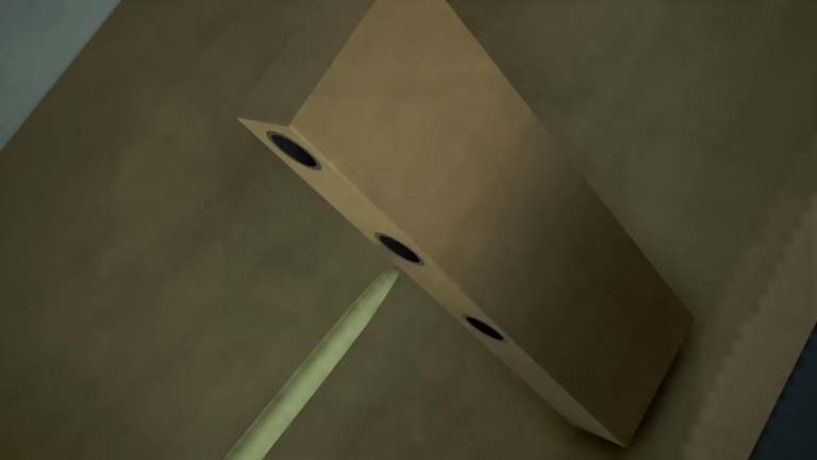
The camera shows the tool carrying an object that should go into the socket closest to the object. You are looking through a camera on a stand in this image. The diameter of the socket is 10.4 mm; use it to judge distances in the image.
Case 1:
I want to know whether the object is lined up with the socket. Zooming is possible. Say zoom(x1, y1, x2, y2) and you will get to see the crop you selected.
zoom(310, 190, 470, 350)
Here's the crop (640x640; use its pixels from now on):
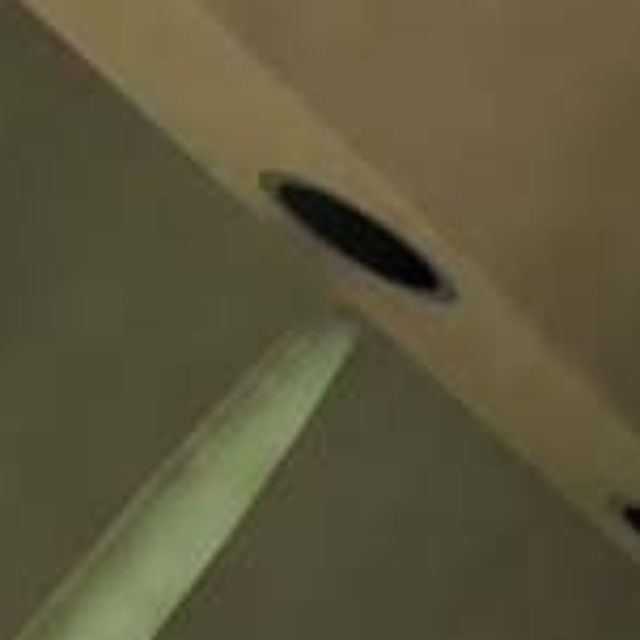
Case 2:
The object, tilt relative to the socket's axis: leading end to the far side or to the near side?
Far side
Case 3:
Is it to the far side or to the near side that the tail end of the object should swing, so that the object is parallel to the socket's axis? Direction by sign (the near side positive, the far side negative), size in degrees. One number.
-17
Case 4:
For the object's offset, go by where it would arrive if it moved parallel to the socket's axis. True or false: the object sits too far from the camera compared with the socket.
True
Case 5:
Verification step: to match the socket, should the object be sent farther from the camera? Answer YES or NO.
NO
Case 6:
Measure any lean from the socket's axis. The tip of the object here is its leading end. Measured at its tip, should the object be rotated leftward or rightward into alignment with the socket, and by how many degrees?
Leftward, 6°
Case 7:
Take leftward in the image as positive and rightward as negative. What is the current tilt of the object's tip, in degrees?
-6°
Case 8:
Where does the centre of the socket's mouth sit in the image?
(358, 237)
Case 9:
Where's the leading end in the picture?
(345, 312)
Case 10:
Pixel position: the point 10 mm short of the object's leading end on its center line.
(244, 437)
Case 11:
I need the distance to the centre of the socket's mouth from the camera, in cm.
21.0 cm
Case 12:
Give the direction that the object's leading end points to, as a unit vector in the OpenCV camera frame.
[0.55, -0.66, 0.51]
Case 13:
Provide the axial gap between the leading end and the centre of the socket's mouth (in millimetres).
3.5 mm
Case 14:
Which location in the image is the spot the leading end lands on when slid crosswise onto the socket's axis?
(324, 290)
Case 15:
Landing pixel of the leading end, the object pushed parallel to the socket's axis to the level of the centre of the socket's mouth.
(378, 260)
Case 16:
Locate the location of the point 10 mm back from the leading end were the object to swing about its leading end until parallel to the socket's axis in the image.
(250, 462)
